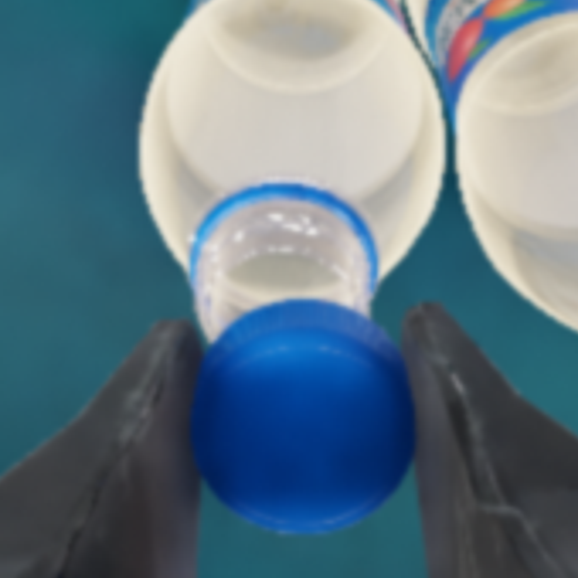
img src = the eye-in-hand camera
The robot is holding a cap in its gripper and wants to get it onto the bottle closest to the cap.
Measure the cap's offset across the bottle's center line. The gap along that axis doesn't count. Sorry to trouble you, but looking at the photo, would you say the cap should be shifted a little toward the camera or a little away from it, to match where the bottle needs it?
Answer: toward

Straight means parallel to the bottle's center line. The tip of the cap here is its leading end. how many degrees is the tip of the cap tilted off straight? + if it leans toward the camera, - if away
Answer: -14°

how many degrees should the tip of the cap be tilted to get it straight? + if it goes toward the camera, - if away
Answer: +14°

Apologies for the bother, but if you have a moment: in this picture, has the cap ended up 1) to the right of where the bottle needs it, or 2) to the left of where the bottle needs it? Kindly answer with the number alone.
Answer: 1
